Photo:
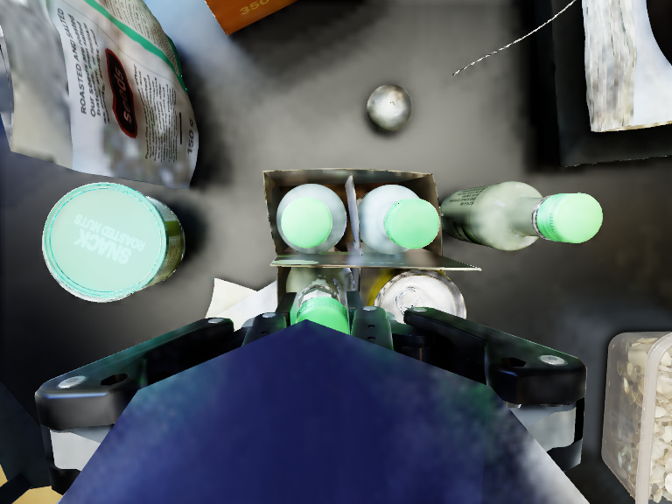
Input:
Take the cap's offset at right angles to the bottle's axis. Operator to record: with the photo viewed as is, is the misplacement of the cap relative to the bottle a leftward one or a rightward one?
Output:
Rightward
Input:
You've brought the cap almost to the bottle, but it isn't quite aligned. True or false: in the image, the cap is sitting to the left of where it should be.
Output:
False
